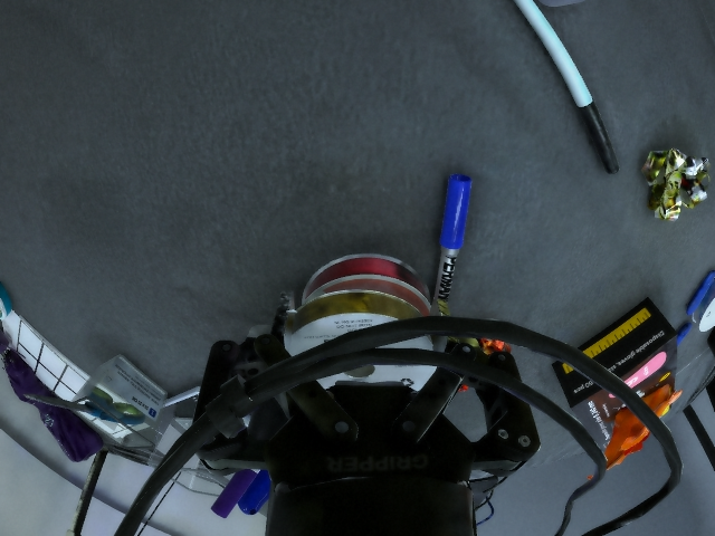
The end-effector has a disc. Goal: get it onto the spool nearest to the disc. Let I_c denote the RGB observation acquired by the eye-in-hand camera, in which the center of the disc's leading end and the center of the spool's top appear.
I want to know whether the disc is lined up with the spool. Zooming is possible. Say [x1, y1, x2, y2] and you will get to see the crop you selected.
[250, 170, 510, 430]
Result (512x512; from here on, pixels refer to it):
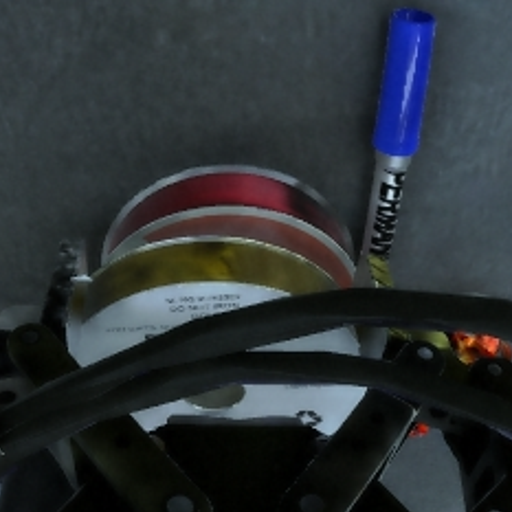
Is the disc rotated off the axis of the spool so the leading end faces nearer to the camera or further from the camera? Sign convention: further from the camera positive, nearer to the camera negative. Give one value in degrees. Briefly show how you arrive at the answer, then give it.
Leading end at (211, 344)
20 mm back along its center line: (210, 391)
If it were straight, that would be at (209, 390)
The difference has a component of 1.3 px further from the camera
At about 1.88 px/mm, that's 1.3 / 1.88 = 0.7 mm
Its tail end leans asin(0.7 / 20) = 2° that way, so its leading end points nearer to the camera
So: -2
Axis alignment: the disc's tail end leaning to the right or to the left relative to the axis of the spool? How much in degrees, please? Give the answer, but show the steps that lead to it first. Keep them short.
Leading end at (211, 344)
20 mm back along its center line: (210, 391)
If it were straight, that would be at (209, 390)
The difference has a component of 1.0 px to the right
At about 3.12 px/mm, that's 1.0 / 3.12 = 0.3 mm
Its tail end leans asin(0.3 / 20) = 1° that way, so its leading end points to the left
So: right, 1 degree
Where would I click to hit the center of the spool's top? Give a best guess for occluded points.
(227, 320)
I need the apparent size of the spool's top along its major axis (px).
273 px
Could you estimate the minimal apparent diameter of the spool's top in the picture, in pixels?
192 px
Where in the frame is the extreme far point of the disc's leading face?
(210, 422)
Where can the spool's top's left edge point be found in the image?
(90, 315)
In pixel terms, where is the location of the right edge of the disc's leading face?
(353, 343)
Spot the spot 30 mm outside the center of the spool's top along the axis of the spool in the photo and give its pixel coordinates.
(226, 385)
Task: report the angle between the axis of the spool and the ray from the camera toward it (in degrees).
46 degrees
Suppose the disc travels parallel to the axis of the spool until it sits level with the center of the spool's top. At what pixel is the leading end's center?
(211, 317)
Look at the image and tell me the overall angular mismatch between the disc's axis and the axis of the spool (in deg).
2 degrees
